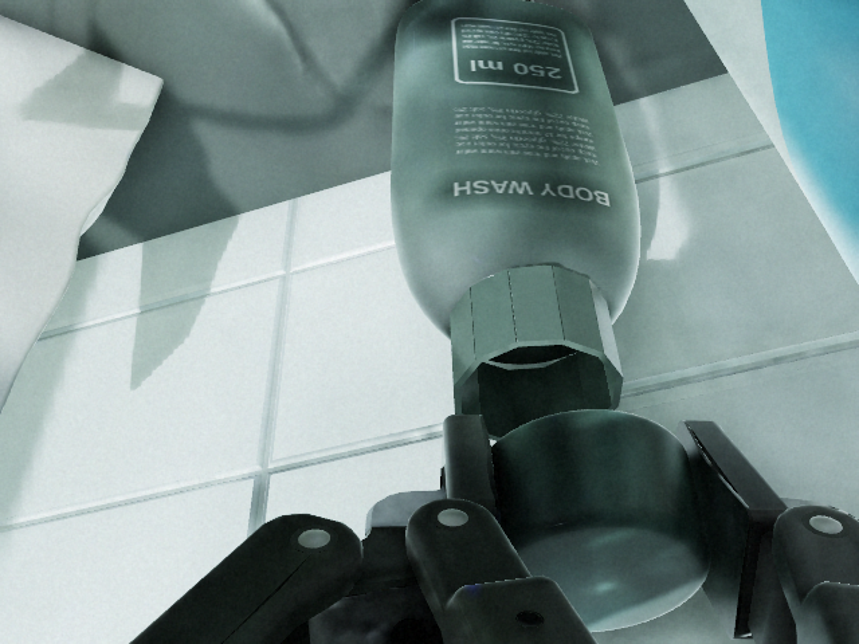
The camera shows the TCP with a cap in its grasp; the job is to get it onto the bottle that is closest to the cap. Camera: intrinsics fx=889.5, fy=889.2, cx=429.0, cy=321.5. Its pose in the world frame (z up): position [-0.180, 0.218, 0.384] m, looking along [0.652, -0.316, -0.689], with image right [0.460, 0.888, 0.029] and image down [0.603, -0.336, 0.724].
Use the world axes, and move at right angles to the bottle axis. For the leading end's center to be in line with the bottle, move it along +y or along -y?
-y
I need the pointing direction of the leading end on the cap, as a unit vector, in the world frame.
[0.07, -0.01, -1.00]
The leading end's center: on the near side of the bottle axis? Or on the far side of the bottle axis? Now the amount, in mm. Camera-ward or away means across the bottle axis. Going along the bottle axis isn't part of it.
2.9 mm to the far side
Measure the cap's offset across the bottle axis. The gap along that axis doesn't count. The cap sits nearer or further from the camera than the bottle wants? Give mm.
Further, 2.9 mm.
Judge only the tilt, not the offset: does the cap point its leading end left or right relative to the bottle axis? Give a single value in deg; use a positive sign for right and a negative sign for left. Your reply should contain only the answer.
1
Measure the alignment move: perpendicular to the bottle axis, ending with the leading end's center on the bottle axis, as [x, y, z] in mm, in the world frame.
[-4.4, -4.8, 0.0]
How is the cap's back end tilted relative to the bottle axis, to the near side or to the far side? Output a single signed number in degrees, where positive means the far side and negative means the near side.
-4
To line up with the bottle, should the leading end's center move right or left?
Left
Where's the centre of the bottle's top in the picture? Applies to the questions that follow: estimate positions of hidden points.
(537, 396)
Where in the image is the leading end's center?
(580, 468)
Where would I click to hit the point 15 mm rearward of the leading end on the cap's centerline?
(592, 538)
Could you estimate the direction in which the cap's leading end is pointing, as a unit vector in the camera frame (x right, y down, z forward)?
[0.00, -0.68, 0.74]
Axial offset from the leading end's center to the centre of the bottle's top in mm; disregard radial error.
15.6 mm
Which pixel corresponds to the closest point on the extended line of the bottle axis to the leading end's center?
(547, 463)
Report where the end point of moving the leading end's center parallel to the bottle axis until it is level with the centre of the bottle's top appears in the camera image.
(569, 401)
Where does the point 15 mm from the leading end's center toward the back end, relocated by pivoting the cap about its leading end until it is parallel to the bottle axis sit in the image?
(593, 542)
